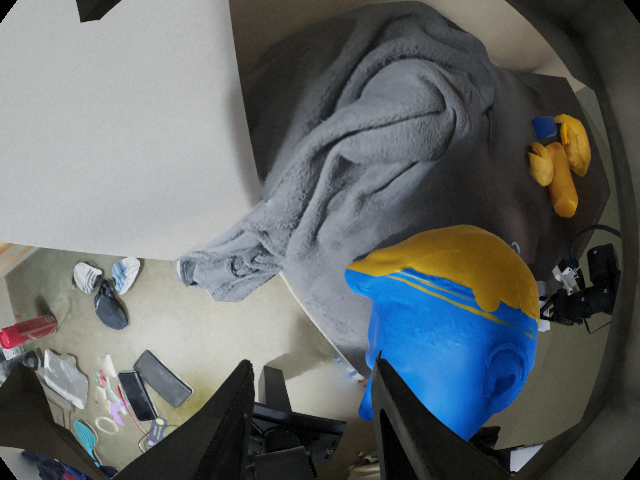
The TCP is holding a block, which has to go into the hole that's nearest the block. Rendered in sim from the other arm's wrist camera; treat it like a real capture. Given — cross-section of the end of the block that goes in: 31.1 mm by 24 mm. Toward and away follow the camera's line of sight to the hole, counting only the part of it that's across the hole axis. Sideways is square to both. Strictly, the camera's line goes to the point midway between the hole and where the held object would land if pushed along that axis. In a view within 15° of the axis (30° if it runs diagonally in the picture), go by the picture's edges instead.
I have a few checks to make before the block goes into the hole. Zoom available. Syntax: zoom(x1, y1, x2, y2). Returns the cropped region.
zoom(500, 260, 600, 360)
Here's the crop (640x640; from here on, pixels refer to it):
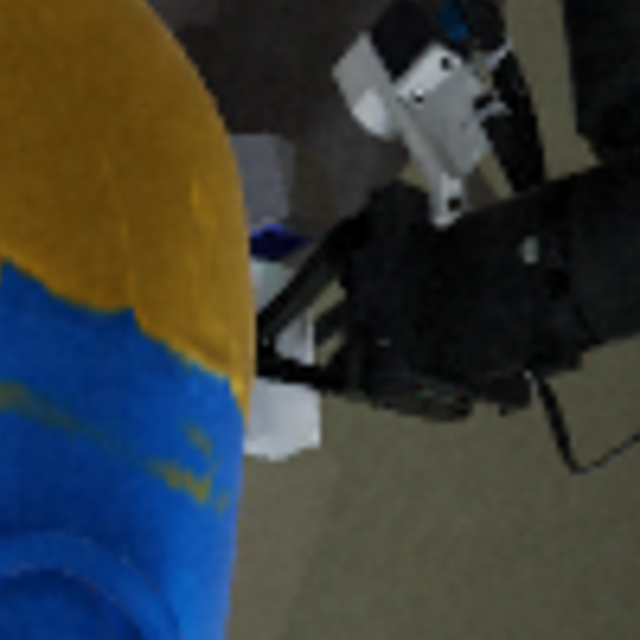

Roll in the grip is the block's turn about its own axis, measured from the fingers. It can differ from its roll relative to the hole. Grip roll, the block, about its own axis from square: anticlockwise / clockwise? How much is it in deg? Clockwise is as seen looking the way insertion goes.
Hard to tell from this view: probably between 22 degrees clockwise and 18 degrees anticlockwise. A closer look or another angle would help.

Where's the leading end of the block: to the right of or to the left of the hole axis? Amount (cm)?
Can't tell exactly from this view: somewhere between 0.9 cm left and 0.3 cm right. A closer look or another angle would help.

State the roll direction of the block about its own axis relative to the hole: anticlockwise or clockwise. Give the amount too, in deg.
Hard to tell from this view: probably between 4 degrees clockwise and 36 degrees anticlockwise. I'd look again from closer, or from another side.

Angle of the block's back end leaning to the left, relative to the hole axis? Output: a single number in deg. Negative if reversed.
8

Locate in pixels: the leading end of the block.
(260, 277)

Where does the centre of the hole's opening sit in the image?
(262, 248)

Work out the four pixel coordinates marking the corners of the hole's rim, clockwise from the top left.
(219, 254), (269, 228), (304, 241), (255, 266)

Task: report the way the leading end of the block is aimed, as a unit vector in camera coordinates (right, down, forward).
[0.28, -0.82, 0.50]

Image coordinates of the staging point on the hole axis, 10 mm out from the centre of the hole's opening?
(267, 272)

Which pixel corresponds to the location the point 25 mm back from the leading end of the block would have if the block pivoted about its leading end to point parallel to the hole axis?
(272, 338)

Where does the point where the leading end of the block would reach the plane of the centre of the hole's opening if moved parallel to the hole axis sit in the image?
(254, 247)
